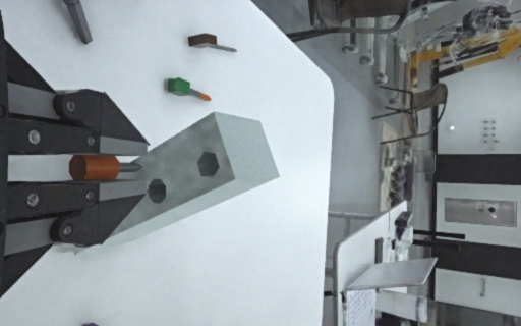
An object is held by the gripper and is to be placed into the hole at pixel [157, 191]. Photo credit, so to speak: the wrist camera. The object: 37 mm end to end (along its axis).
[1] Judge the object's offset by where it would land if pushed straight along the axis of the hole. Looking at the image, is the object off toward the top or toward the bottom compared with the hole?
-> It's off toward the top of the image.
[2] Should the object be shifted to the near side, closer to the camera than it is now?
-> Yes
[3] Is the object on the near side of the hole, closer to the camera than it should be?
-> No
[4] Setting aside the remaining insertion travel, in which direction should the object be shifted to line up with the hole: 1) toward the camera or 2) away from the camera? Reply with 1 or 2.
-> 1
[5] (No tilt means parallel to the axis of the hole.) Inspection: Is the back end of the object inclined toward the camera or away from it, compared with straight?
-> The back end is inclined 3° toward the camera.
